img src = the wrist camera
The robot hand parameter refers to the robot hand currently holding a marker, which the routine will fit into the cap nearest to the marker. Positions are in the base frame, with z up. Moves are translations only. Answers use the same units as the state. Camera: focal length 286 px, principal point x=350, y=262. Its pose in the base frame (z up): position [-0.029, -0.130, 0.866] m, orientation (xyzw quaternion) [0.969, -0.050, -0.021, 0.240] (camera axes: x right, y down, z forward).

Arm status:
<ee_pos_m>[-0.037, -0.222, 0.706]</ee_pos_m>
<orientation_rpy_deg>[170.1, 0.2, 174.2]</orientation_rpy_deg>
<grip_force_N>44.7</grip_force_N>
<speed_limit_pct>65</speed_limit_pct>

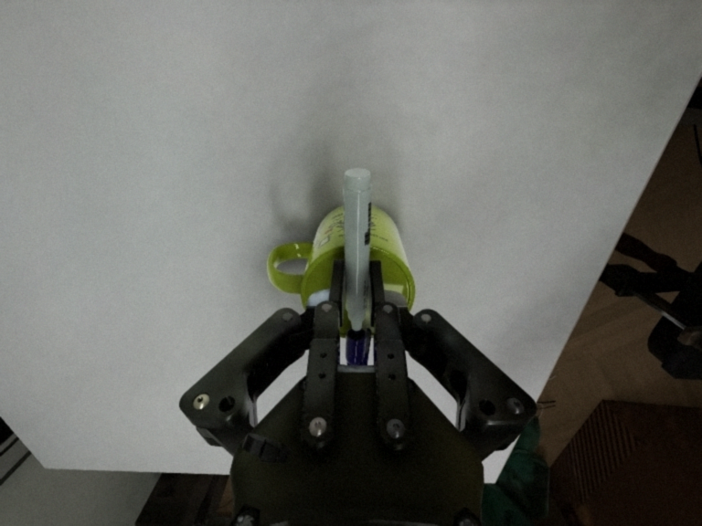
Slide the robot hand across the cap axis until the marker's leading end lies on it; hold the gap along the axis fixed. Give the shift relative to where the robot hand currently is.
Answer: [0.000, 0.000, -0.002]
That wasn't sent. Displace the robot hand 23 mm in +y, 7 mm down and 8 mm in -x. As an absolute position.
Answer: [-0.045, -0.199, 0.699]
